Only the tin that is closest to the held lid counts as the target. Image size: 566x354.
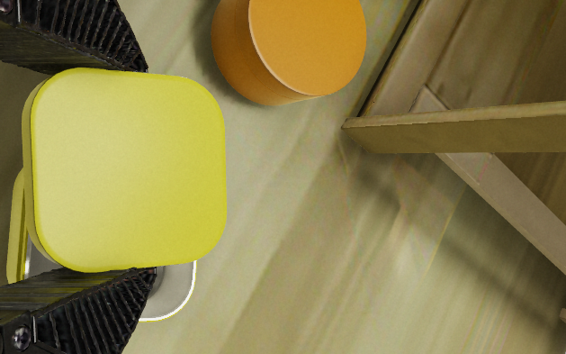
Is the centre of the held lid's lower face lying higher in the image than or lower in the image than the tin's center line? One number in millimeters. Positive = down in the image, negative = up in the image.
-20.7
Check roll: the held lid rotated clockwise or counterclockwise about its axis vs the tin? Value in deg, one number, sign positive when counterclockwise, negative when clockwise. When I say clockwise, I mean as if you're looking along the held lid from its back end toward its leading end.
6
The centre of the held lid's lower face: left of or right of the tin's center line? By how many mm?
1.3 mm left
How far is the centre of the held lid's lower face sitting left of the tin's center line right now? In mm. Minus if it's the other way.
1.3
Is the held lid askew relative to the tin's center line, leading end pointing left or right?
Left
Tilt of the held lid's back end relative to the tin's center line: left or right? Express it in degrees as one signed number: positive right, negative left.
3
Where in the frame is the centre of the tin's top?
[119, 238]
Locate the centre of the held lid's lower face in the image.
[125, 171]
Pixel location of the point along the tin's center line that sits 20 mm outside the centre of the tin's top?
[138, 242]
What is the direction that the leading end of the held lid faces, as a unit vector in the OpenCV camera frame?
[-0.62, -0.04, 0.78]
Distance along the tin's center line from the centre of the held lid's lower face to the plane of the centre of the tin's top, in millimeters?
12.8 mm
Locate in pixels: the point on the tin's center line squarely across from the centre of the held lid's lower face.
[131, 241]
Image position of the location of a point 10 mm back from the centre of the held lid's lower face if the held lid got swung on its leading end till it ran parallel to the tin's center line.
[135, 170]
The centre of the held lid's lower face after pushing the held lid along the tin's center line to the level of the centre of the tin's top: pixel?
[114, 172]
